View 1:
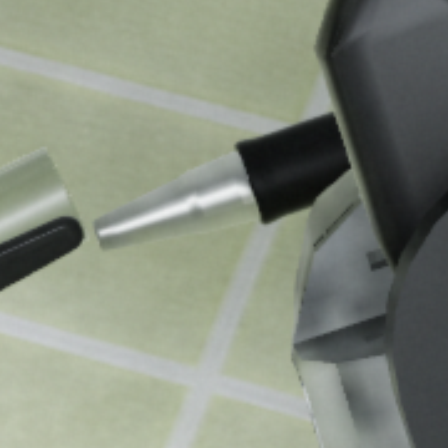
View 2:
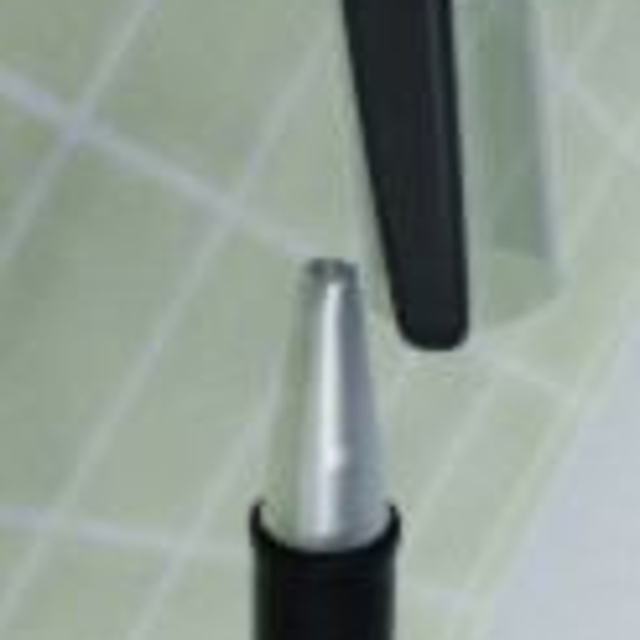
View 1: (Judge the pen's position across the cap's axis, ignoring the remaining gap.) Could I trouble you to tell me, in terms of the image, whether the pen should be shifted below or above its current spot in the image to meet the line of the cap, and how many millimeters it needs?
Above, 5.0 mm
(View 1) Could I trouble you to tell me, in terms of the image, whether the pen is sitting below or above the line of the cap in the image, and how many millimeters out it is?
Below, 5.0 mm
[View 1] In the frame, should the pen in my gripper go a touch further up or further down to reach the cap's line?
up
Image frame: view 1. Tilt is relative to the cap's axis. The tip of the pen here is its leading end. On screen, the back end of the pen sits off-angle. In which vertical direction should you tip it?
Up
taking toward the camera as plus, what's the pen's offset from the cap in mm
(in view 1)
-6.7 mm
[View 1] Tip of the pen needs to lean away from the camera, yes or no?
Yes
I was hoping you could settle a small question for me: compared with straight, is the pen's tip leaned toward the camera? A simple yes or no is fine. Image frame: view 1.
Yes
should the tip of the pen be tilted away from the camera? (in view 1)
yes
